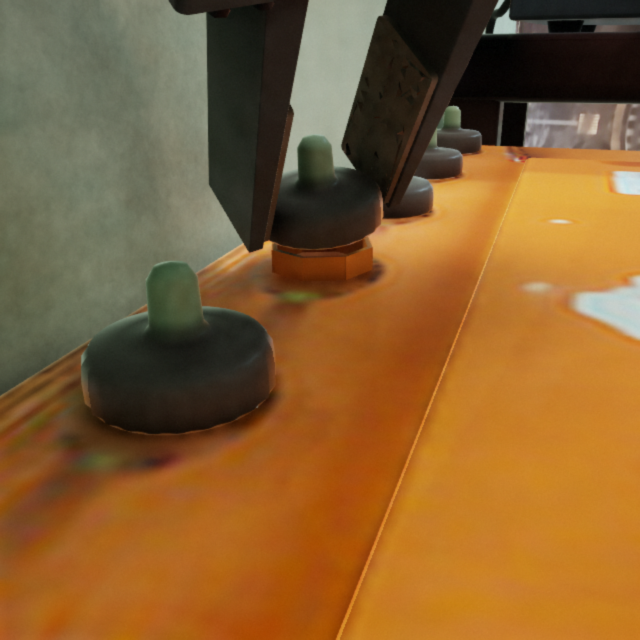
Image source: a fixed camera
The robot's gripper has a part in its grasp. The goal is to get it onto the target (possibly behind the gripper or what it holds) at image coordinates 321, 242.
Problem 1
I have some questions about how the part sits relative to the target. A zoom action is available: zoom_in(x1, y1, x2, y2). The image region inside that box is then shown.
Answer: zoom_in(220, 100, 420, 300)
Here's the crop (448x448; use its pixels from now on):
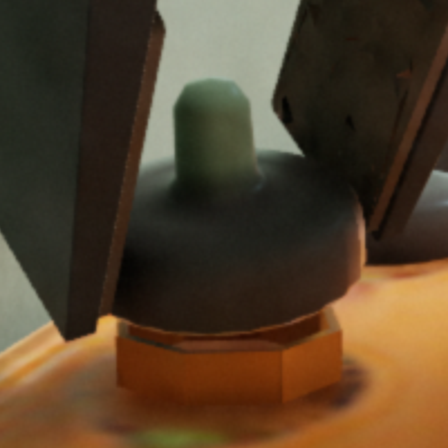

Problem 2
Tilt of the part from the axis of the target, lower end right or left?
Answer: right

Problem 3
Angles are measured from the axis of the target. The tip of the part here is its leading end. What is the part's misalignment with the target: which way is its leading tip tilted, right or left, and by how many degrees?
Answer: Right, 3 degrees

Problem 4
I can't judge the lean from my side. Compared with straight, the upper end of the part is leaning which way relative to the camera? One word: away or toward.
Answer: toward
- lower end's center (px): (223, 273)
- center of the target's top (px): (226, 319)
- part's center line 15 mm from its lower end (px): (215, 160)
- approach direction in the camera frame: [0.01, 0.92, 0.39]
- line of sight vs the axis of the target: 74°
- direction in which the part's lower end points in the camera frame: [0.07, 0.83, 0.55]
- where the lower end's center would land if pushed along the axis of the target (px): (224, 319)
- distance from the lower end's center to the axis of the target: 0.4 mm
